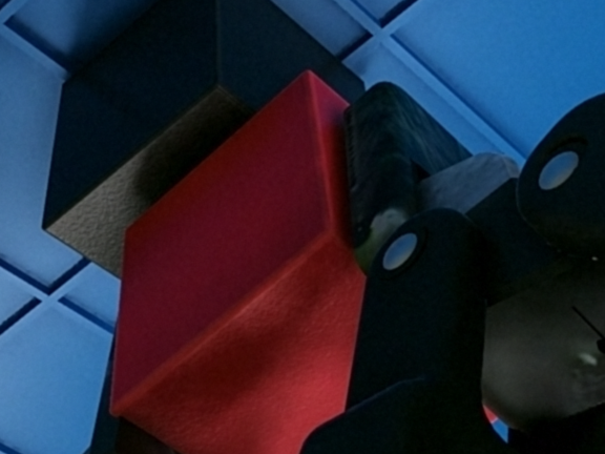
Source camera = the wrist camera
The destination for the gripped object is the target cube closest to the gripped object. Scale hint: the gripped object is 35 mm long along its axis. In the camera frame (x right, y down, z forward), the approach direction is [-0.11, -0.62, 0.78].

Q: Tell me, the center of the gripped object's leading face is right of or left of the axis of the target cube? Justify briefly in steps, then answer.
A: Leading end at [304, 223], target cube at [218, 226]
Gap along the axis ≈ 3.7 mm
Pushed straight on, it lands at [303, 205]
Its miss has a component of 85.6 px right
Scale that way ≈ 7.12 px/mm
Offset = 85.6 / 7.12 = 12.0 mm
Answer: right

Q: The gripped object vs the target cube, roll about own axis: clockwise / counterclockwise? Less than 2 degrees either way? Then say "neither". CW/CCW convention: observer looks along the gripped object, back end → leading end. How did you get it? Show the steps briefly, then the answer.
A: Across its leading end, its midline runs from [217, 296] to [398, 145]
Matched to the target cube, that would run from [215, 295] to [399, 146]
So it's rolled about 1° counterclockwise
Answer: neither

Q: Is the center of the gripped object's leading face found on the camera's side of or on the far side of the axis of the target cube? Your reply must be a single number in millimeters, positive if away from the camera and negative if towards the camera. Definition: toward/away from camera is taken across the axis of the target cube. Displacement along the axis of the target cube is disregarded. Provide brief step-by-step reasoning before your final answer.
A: Leading end at [304, 223], target cube at [218, 226]
Gap along the axis ≈ 3.7 mm
Pushed straight on, it lands at [303, 205]
Its miss has a component of 14.8 px towards the camera
Scale that way ≈ 5.32 px/mm
Offset = 14.8 / 5.32 = 2.8 mm
Answer: -2.8

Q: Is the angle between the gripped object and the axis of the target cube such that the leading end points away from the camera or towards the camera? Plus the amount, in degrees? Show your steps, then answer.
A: If it were straight, the gripped object would be seen about 42° from end-on
It's seen about 36° from end-on
Its back end leans 42 - 36 = 6° towards the camera, so its leading end points away from the camera
Answer: away, 6 degrees
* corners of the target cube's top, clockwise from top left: [37, 230], [217, 81], [393, 221], [219, 347]
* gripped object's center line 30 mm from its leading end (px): [322, 373]
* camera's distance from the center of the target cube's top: 17.6 cm
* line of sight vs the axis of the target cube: 42 degrees
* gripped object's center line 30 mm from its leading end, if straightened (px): [322, 391]
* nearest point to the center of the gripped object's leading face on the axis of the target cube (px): [219, 244]
